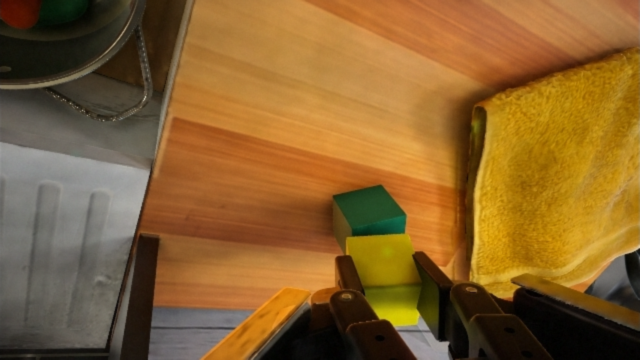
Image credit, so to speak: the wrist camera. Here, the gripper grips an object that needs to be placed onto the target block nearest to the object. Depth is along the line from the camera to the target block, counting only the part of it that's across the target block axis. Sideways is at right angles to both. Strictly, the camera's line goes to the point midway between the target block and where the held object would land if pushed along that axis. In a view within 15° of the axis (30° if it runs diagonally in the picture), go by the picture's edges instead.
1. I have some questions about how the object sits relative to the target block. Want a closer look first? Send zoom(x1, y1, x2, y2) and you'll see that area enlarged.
zoom(300, 200, 440, 340)
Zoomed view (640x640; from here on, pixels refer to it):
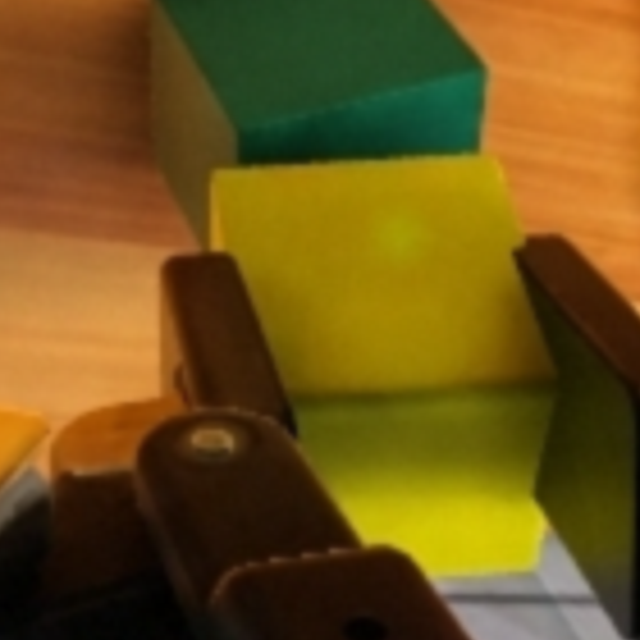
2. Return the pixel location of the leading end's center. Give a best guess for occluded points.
[345, 257]
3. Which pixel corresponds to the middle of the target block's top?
[361, 200]
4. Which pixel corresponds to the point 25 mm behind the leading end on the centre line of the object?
[392, 454]
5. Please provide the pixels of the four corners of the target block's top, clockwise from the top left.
[238, 130], [493, 66], [471, 262], [237, 327]
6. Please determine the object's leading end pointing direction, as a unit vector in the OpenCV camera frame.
[-0.05, -0.58, 0.81]
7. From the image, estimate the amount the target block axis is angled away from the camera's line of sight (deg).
50°
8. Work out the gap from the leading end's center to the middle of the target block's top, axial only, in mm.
6.2 mm
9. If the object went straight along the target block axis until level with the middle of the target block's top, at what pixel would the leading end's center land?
[321, 219]
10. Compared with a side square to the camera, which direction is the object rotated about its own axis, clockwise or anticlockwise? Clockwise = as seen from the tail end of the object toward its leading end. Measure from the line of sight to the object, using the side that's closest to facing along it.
clockwise
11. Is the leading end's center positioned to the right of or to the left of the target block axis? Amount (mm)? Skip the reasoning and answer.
left, 4.8 mm
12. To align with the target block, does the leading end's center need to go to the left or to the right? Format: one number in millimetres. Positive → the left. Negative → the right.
-4.8
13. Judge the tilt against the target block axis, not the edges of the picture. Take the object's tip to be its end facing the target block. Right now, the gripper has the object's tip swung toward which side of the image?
Right
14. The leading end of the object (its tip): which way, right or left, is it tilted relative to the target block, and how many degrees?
Right, 14°
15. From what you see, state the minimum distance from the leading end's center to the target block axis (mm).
4.9 mm
